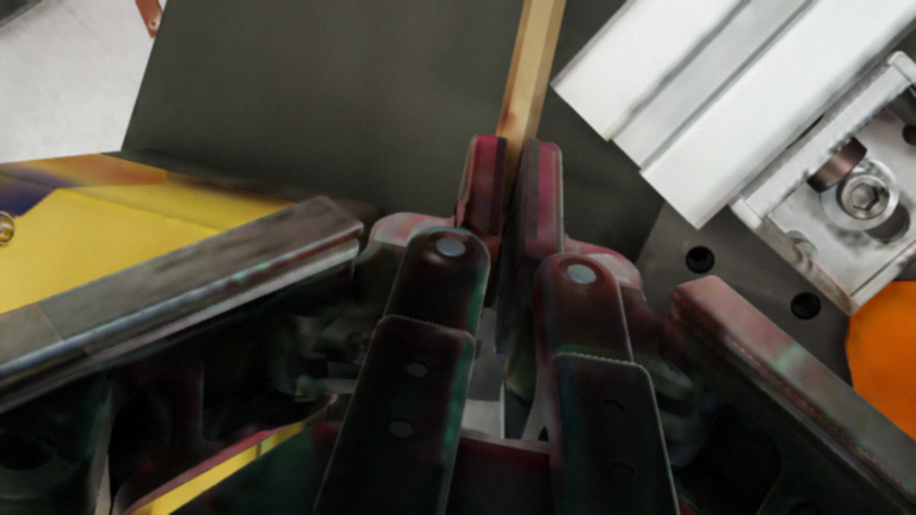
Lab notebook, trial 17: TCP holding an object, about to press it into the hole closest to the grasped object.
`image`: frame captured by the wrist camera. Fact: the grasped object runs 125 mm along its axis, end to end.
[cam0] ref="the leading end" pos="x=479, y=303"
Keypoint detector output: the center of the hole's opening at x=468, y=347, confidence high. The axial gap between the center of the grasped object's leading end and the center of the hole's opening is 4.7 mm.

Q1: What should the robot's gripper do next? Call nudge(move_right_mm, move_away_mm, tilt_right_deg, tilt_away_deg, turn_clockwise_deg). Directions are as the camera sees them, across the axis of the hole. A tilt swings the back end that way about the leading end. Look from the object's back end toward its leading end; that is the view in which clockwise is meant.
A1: nudge(0.1, -8.6, 2, -16, 0)
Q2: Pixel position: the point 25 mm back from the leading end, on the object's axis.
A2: x=506, y=178
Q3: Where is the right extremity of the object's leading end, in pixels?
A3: x=496, y=307
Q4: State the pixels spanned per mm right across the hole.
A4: 5.3
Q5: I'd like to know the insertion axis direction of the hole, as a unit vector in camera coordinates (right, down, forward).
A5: [-0.21, 0.86, 0.47]
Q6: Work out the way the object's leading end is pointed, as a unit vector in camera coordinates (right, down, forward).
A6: [-0.20, 0.96, 0.21]
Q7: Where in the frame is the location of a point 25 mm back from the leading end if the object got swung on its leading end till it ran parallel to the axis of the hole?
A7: x=509, y=188
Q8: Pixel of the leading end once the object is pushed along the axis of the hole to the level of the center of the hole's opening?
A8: x=473, y=323
